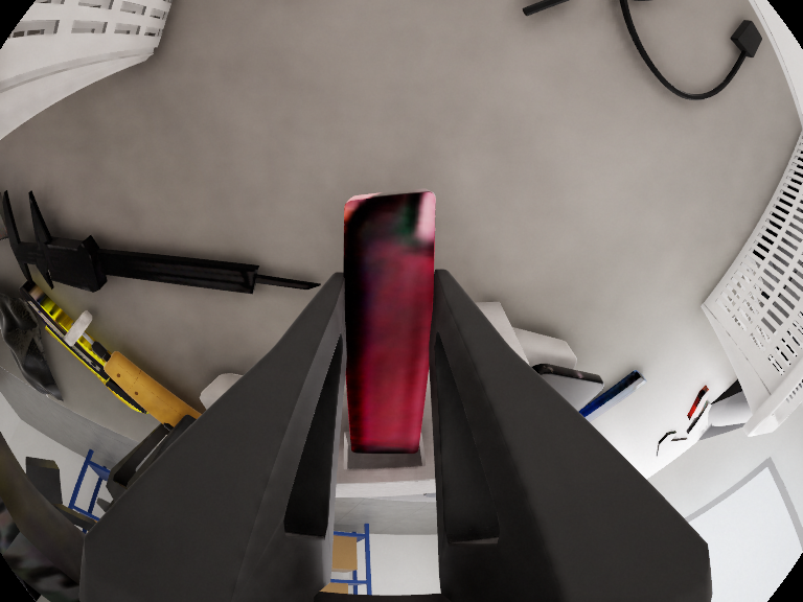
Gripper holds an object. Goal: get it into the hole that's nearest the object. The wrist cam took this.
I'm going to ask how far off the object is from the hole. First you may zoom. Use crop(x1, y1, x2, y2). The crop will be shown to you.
crop(270, 190, 650, 570)
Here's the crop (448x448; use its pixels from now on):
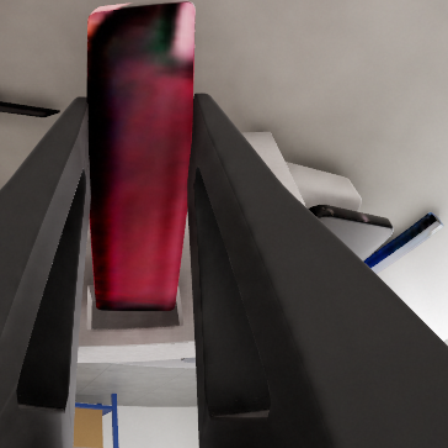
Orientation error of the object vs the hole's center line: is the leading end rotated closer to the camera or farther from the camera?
closer
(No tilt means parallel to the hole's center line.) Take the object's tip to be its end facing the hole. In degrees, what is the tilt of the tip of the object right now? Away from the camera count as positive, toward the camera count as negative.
-14°
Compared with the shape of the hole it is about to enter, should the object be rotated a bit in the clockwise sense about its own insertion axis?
No
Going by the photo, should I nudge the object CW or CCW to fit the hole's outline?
Nudge it 3° CCW.
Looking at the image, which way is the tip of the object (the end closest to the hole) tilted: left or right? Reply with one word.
left
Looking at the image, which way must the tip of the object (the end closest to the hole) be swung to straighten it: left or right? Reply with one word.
right
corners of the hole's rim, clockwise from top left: (87, 285), (178, 281), (184, 325), (86, 329)
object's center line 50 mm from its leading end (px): (135, 148)
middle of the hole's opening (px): (134, 305)
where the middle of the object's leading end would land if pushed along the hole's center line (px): (135, 305)
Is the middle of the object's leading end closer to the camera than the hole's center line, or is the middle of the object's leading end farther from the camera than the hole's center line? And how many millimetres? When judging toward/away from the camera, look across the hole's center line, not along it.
farther, 0.2 mm
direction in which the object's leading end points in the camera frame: [-0.03, 0.92, 0.40]
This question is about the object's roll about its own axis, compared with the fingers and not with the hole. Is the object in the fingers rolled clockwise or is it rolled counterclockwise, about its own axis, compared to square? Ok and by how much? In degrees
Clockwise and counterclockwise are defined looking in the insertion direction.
0 deg
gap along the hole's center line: 3.3 mm
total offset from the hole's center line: 0.5 mm
